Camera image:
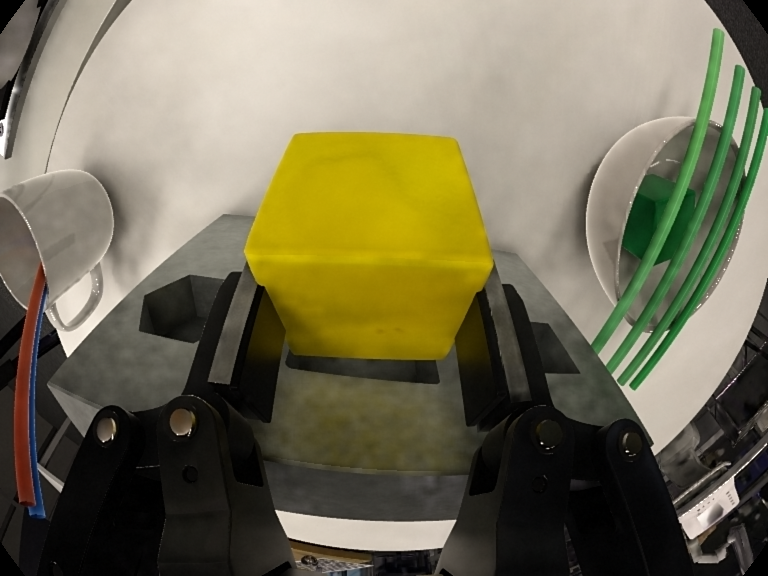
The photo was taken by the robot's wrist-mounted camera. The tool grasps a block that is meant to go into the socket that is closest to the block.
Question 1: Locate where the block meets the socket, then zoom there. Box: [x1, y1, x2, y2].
[180, 120, 510, 450]
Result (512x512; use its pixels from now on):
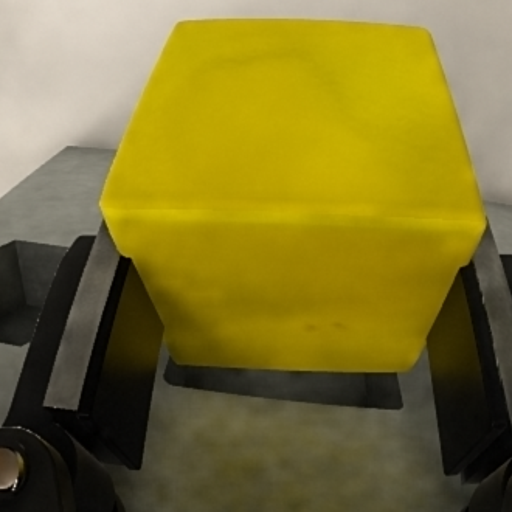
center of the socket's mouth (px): (287, 324)
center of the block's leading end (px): (294, 271)
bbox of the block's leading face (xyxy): [171, 189, 410, 374]
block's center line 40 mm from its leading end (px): (294, 136)
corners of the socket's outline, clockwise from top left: (202, 258), (376, 280), (404, 410), (160, 384)
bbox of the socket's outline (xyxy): [160, 258, 404, 410]
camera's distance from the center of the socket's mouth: 12.0 cm
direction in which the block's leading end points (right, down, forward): [-0.04, 0.57, 0.82]
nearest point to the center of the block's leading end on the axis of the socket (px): (295, 272)
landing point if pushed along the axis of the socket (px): (286, 323)
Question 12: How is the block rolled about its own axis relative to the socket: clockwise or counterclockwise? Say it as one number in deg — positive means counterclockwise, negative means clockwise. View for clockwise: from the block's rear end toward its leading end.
1
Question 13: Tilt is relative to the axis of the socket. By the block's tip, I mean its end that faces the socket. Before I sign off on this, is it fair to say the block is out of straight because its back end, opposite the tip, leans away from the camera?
No
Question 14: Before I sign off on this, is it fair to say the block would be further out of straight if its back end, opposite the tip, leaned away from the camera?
No
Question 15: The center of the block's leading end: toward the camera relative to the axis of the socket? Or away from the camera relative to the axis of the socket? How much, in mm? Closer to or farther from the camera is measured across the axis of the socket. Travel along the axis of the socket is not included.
away, 0.2 mm
